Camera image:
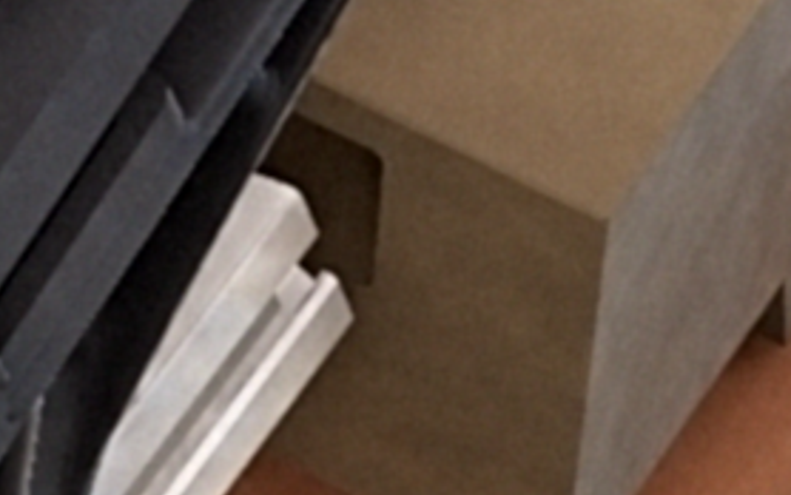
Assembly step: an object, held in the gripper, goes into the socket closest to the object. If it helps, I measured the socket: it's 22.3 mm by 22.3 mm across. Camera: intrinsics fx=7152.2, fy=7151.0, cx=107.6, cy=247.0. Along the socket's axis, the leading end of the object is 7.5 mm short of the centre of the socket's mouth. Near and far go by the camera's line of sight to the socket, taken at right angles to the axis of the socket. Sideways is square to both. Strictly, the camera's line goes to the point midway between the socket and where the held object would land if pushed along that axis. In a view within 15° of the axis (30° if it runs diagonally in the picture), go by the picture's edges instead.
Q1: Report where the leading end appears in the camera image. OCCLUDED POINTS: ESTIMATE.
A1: x=241, y=226

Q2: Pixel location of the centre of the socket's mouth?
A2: x=281, y=176

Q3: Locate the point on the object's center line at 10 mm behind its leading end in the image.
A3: x=186, y=300

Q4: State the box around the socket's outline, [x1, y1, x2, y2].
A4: [182, 59, 384, 291]

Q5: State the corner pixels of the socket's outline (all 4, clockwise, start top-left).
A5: x=188, y=59, x=384, y=155, x=373, y=291, x=182, y=196

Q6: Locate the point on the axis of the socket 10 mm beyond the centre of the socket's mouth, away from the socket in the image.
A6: x=229, y=244

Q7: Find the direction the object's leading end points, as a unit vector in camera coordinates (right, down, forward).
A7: [0.56, -0.73, 0.40]

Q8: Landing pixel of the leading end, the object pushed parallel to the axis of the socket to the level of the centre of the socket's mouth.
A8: x=280, y=175

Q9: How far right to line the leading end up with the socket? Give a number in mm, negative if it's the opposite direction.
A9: 0

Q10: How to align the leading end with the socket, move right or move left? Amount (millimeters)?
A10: 0 mm

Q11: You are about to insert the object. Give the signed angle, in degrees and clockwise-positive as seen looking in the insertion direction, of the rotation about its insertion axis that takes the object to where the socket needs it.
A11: +17°

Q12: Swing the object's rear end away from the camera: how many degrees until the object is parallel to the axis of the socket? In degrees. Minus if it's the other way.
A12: -8
